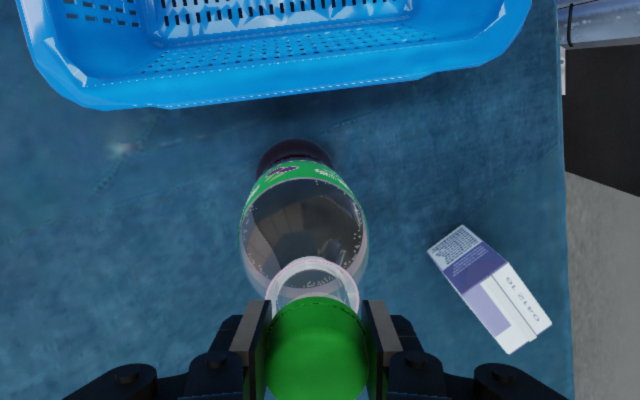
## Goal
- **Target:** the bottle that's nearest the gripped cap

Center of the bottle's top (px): (315, 328)
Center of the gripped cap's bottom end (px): (316, 338)
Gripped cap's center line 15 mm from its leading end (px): (316, 371)
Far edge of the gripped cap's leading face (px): (321, 378)
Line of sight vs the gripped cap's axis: 36 deg
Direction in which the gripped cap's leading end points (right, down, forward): [-0.01, -0.34, 0.94]
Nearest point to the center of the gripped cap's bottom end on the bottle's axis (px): (316, 331)
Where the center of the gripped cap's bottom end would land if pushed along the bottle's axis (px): (315, 335)
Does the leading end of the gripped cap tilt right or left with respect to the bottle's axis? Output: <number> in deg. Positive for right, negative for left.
+4
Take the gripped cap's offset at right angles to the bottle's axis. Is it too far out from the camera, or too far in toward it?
Too far out from the camera, 2.4 mm.
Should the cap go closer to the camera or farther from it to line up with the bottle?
Closer
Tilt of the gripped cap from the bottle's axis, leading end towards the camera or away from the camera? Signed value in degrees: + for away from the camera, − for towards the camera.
-4
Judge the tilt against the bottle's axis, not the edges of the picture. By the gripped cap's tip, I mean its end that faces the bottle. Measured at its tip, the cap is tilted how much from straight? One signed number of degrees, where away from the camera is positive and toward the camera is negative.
-4°
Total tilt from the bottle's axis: 6 deg
